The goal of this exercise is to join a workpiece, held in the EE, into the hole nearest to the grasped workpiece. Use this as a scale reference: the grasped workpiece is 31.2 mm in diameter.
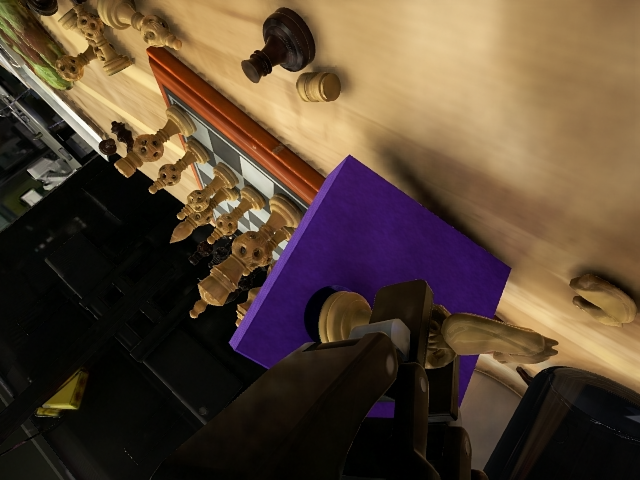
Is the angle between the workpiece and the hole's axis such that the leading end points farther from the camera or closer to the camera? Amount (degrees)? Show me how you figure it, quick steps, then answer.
If it were straight, the workpiece would be seen about 21° from end-on
It's seen about 47° from end-on
Its tail end leans 47 - 21 = 26° farther from the camera, so its leading end points closer to the camera
So: 26 degrees closer
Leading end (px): [341, 324]
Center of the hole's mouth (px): [335, 317]
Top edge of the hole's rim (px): [338, 285]
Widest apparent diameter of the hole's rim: 65 px
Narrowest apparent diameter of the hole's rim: 60 px
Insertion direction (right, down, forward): [-0.31, 0.16, 0.94]
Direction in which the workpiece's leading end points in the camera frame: [-0.69, 0.09, 0.72]
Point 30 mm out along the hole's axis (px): [359, 320]
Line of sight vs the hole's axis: 20 degrees
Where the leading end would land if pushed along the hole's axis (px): [334, 323]
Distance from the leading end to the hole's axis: 2.7 mm
